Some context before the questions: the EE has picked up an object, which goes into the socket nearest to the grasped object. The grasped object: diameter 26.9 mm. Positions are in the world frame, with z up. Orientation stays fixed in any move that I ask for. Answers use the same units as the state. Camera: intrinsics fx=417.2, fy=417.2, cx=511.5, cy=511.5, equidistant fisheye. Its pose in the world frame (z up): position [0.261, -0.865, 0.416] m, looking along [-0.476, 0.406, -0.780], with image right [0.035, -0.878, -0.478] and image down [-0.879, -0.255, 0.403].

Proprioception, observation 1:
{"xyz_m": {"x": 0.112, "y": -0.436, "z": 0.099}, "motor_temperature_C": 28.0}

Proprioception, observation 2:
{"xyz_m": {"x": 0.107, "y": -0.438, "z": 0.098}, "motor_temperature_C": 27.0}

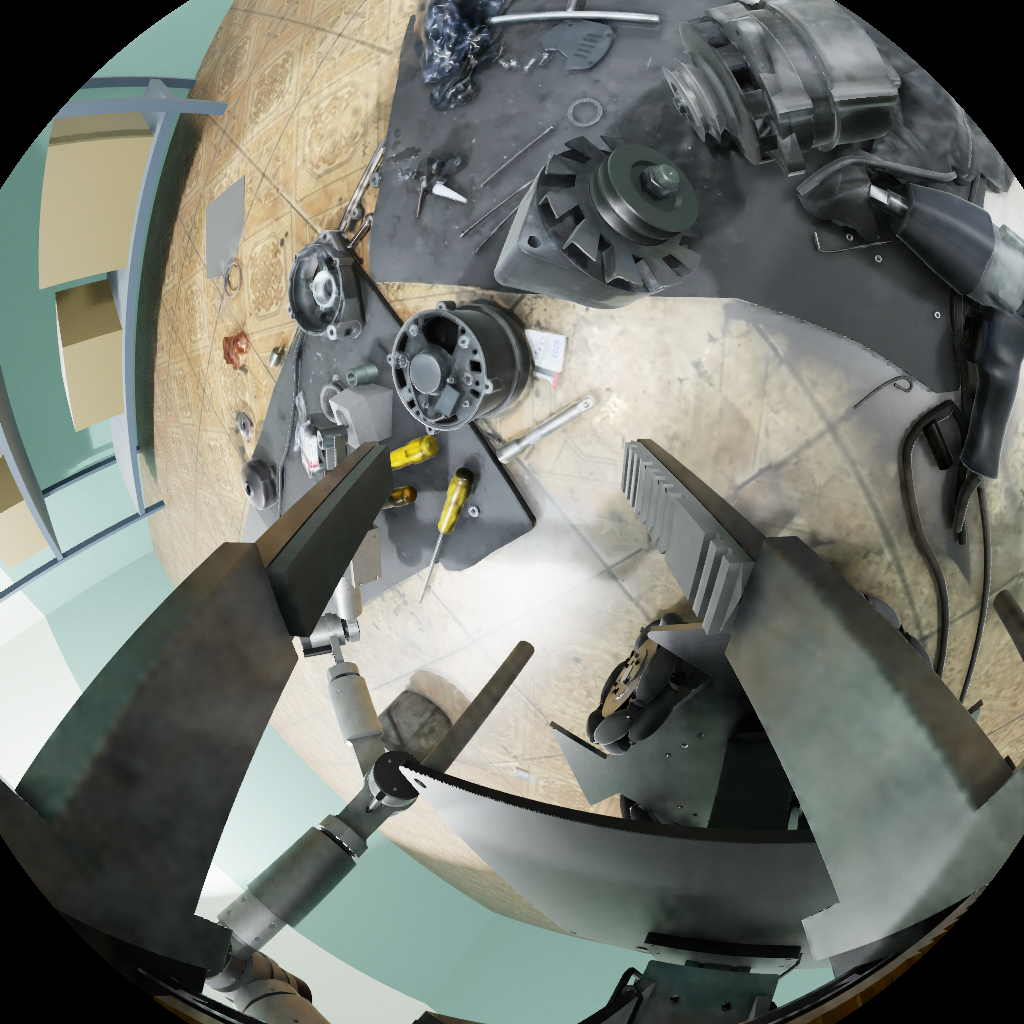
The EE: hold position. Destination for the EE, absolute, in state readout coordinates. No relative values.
{"x": 0.107, "y": -0.438, "z": 0.098}
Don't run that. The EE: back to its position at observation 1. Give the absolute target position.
{"x": 0.112, "y": -0.436, "z": 0.099}
